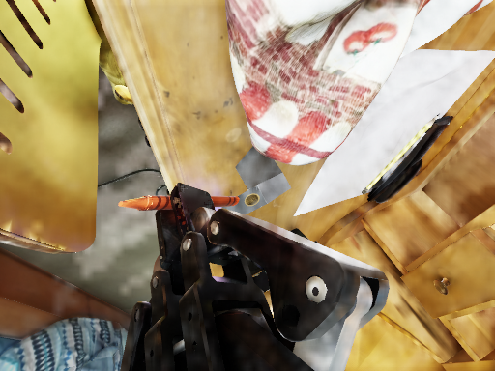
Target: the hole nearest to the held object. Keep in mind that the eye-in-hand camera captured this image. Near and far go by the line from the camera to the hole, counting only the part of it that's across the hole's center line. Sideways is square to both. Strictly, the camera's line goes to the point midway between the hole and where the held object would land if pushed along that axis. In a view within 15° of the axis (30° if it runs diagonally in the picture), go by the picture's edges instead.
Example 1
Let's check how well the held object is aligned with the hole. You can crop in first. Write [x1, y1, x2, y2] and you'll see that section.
[170, 150, 270, 250]
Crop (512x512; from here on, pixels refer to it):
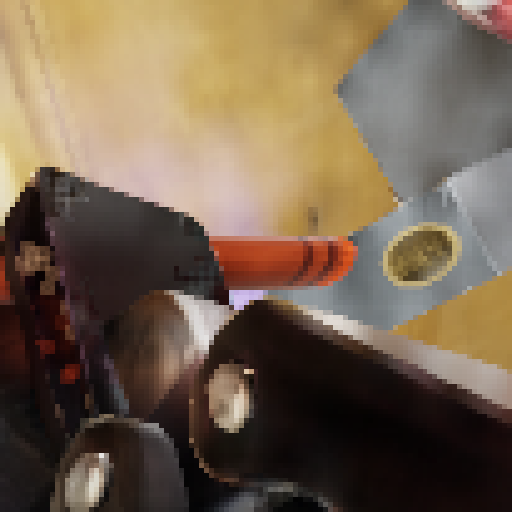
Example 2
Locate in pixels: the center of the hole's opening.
(420, 255)
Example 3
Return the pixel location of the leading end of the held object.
(327, 262)
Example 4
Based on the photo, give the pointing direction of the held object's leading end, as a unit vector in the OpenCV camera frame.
[0.55, 0.04, 0.83]
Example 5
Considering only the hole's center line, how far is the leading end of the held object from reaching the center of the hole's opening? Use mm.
15 mm
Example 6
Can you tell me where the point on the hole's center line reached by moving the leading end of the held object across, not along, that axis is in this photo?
(367, 285)
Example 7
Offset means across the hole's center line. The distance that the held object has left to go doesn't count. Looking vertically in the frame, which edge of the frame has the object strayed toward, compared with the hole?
The top edge
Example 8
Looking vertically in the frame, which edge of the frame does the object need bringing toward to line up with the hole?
The bottom edge
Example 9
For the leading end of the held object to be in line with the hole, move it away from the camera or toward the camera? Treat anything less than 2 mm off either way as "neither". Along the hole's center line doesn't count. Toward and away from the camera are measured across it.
Toward
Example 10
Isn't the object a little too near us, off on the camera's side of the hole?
No
